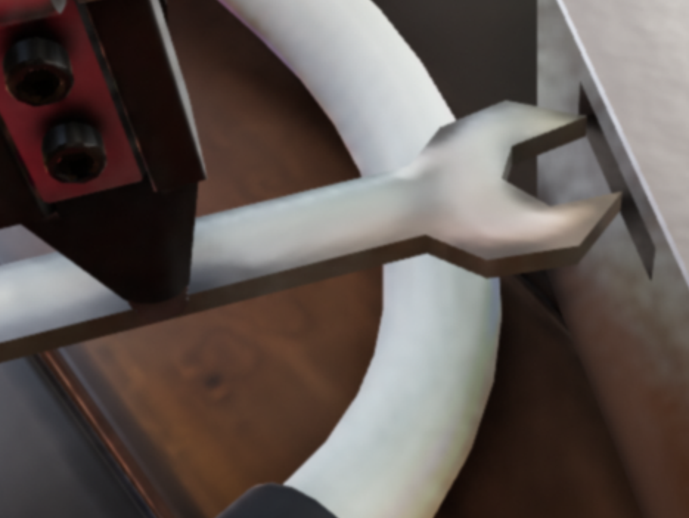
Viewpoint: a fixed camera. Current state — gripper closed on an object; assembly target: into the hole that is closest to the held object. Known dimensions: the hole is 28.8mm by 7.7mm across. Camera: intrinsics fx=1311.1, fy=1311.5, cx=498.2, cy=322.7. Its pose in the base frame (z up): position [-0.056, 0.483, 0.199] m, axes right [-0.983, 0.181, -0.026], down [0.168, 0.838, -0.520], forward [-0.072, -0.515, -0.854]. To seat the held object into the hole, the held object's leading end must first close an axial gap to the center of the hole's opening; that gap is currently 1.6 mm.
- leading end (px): (605, 164)
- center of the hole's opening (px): (614, 178)
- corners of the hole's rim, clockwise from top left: (579, 80), (655, 248), (651, 282), (578, 117)
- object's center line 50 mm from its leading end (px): (221, 256)
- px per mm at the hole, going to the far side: 1.9
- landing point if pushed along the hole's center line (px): (616, 161)

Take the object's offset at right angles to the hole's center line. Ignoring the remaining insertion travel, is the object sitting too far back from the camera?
No.

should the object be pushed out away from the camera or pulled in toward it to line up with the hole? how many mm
pushed out away from the camera, 3.4 mm

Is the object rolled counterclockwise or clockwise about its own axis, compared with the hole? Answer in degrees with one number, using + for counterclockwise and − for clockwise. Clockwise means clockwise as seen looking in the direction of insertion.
+1

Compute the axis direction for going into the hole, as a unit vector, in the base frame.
[-0.99, -0.12, 0.00]

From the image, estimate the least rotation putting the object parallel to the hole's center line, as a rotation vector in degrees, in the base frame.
[0, 1, 0]

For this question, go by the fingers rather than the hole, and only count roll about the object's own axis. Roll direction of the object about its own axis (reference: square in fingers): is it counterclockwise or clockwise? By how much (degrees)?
0°

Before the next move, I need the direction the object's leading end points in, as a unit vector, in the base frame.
[-0.99, -0.11, -0.03]

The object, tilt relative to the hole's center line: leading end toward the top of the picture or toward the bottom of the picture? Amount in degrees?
down, 1°

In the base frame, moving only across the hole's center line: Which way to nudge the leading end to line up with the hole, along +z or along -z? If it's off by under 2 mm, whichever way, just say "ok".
-z
